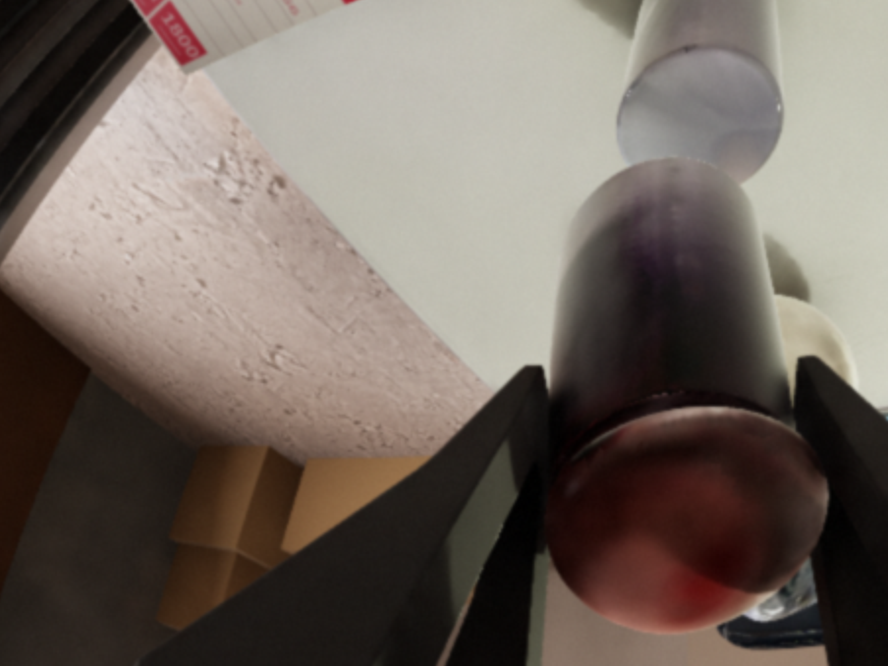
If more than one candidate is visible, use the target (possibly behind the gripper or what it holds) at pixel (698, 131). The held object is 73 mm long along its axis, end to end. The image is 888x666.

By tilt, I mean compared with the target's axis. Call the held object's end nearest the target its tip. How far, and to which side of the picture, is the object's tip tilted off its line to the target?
5° to the left

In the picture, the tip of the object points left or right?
left

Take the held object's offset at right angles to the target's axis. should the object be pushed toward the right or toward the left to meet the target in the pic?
toward the right

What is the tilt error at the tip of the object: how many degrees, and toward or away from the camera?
18° away from the camera

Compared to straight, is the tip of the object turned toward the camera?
No
